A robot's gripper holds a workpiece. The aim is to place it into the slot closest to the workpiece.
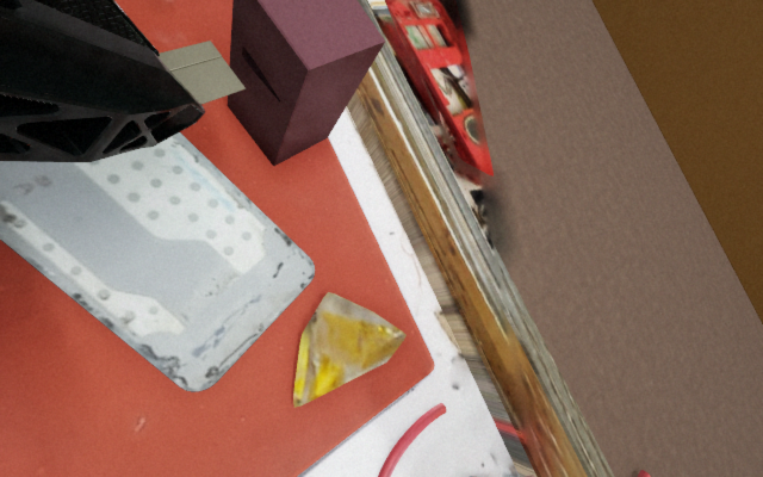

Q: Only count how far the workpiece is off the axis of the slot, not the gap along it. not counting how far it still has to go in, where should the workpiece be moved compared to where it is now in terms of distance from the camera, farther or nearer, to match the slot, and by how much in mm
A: farther, 3.1 mm

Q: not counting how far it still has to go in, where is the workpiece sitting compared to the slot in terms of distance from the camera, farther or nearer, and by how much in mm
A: nearer, 3.1 mm

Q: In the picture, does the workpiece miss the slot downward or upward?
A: It misses upward in the picture.

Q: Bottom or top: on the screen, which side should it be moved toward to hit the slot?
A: bottom

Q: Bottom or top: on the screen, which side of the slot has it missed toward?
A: top
